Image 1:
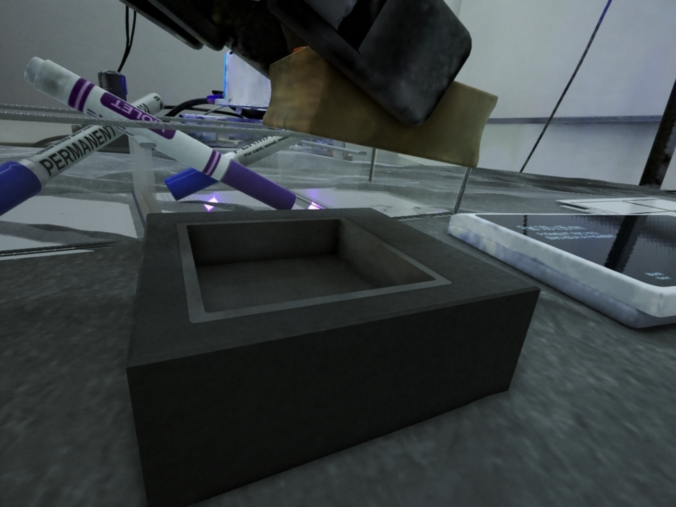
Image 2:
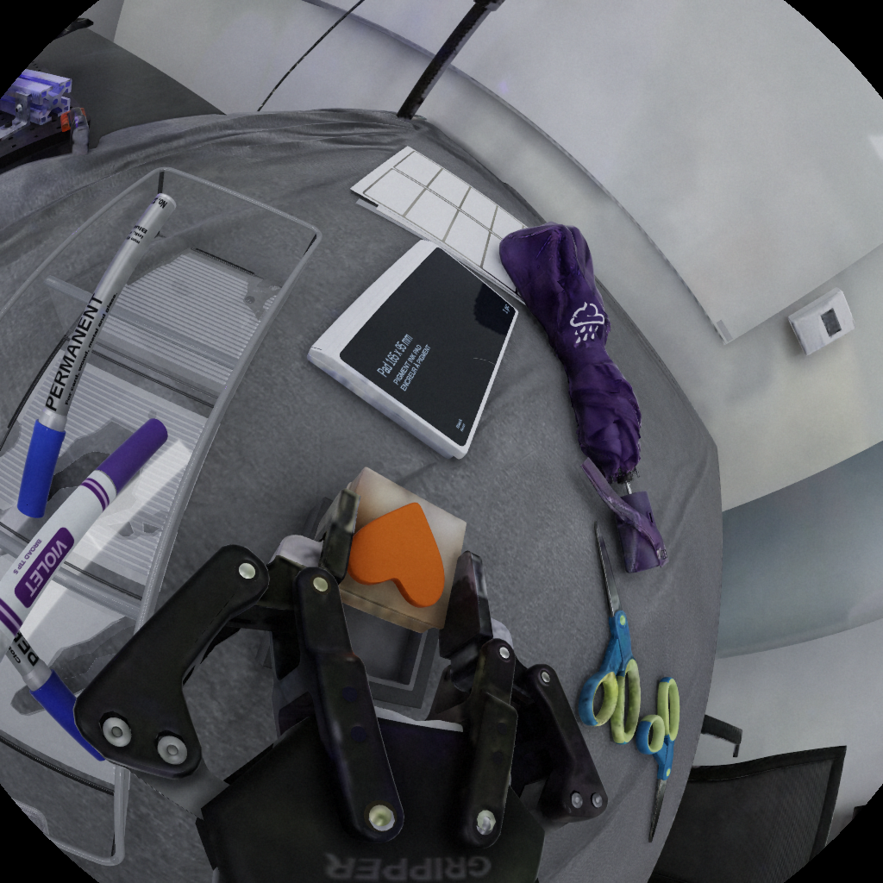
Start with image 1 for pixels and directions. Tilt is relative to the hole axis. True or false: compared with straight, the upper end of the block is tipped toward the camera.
False
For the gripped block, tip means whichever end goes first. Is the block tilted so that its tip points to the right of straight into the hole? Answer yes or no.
no
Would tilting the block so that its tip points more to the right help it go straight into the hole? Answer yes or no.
yes
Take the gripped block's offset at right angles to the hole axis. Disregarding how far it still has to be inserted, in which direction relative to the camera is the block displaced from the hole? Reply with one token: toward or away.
away
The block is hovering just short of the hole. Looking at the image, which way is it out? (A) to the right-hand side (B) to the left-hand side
A
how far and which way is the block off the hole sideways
14.9 mm right
